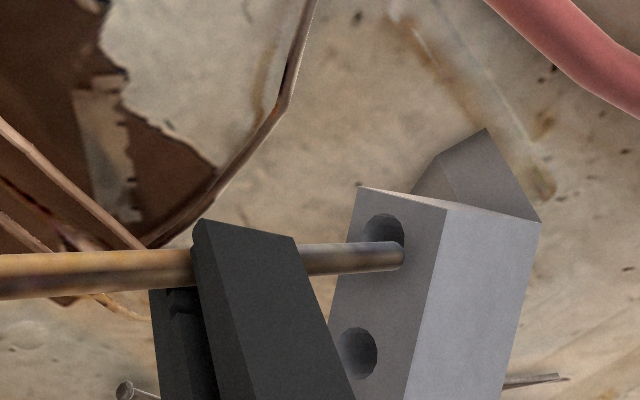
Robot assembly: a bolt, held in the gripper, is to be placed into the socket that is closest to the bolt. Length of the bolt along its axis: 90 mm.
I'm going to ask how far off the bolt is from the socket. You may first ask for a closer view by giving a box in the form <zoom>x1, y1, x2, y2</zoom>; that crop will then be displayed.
<zoom>270, 160, 500, 390</zoom>
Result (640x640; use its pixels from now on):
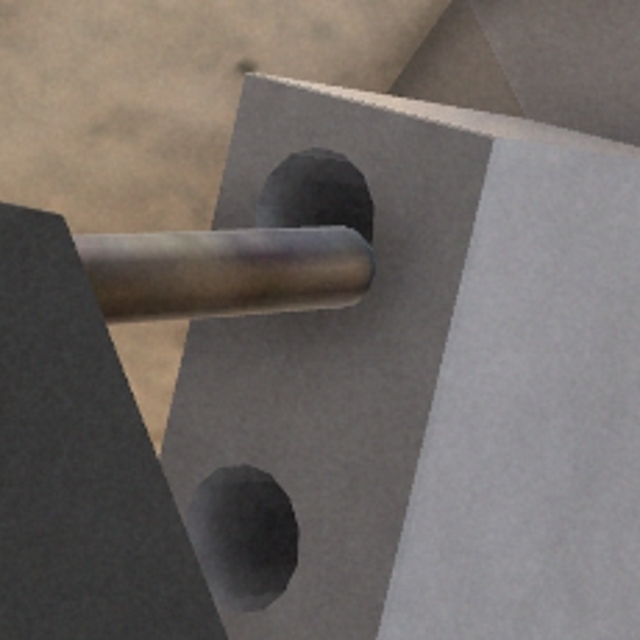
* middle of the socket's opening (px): (312,222)
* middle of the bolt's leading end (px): (352,266)
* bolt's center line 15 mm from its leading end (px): (208,274)
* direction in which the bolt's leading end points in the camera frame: [0.70, 0.02, 0.72]
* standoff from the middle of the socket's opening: 1.3 mm
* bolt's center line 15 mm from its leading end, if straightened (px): (218,258)
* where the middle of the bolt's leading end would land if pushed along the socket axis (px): (363,266)

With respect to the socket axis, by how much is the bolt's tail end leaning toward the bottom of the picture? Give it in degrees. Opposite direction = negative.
4

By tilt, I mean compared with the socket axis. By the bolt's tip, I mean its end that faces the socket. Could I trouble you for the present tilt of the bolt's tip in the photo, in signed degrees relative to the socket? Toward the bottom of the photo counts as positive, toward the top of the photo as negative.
-4°

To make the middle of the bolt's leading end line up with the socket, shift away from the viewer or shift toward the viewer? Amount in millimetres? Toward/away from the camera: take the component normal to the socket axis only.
4.6 mm away

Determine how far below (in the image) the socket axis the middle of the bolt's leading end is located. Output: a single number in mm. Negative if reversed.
2.9

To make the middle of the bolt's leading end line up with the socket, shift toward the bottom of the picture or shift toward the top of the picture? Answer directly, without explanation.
up

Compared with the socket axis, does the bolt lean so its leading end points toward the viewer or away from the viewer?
toward

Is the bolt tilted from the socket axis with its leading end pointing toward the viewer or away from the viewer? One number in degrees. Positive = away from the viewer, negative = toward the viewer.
-3
